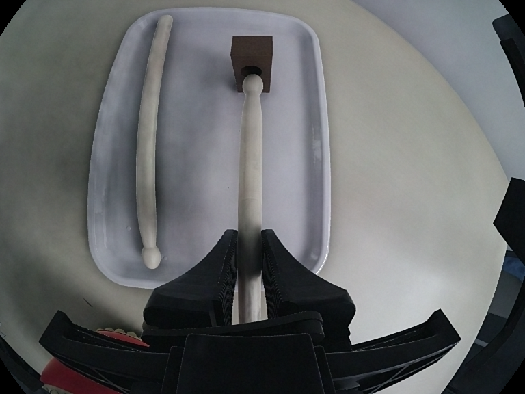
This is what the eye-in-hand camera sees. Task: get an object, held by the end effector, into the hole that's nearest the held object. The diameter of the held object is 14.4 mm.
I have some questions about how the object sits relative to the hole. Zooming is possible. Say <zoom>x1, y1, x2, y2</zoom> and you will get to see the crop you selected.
<zoom>210, 40, 320, 150</zoom>
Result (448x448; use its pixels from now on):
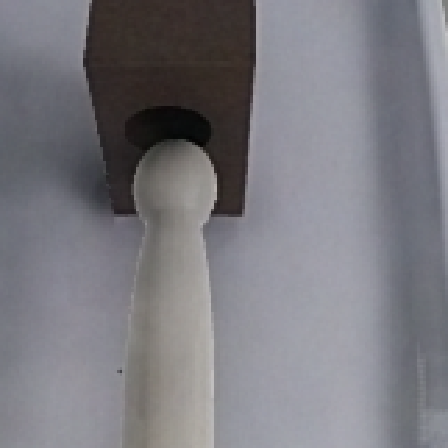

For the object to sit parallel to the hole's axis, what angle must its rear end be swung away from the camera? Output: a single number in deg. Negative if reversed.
4

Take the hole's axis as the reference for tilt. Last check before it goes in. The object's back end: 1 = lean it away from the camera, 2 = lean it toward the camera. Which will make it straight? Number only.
1

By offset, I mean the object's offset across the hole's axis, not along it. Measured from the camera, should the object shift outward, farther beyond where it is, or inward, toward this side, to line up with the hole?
Inward

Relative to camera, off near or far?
Far

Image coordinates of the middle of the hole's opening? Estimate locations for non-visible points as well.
(168, 131)

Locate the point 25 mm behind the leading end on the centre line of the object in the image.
(172, 261)

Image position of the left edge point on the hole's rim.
(123, 130)

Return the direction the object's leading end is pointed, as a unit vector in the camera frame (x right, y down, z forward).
[0.01, -1.00, 0.10]

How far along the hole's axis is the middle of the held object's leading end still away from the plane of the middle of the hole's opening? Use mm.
1 mm

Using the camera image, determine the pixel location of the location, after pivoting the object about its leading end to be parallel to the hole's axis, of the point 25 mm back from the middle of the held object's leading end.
(171, 265)

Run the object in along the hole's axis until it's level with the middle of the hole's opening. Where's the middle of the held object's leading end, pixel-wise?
(176, 141)
